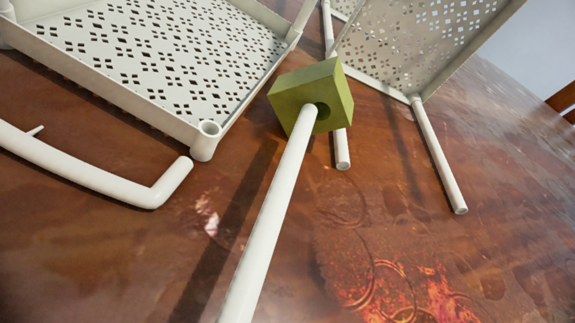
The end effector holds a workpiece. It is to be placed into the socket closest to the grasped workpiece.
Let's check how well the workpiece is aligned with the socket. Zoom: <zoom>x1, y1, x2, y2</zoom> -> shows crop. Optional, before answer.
<zoom>260, 70, 360, 170</zoom>
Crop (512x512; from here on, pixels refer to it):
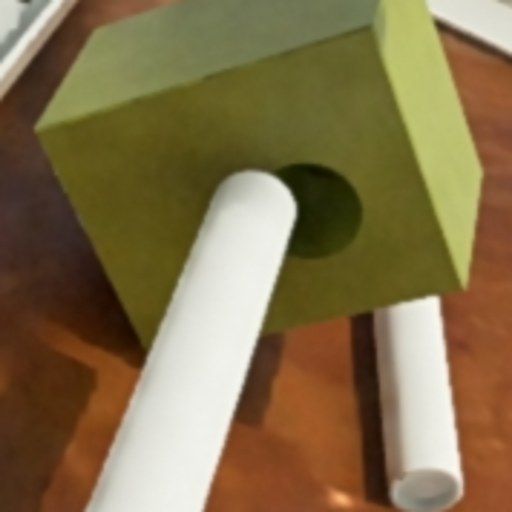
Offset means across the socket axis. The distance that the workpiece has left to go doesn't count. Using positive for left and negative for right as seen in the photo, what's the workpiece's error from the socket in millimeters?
+9.9 mm
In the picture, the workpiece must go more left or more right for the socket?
More right
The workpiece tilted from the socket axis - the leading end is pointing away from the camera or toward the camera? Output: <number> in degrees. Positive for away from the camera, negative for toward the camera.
+1
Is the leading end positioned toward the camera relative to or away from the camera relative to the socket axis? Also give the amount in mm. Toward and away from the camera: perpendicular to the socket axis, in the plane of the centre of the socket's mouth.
2.3 mm toward
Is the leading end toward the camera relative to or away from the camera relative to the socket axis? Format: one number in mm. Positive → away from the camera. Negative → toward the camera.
-2.3
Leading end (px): [254, 207]
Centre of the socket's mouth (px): [307, 212]
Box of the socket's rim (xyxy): [253, 163, 362, 258]
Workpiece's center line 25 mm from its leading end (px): [228, 279]
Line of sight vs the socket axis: 32°
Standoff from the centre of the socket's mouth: 8.0 mm
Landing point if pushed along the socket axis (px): [261, 186]
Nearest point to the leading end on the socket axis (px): [301, 233]
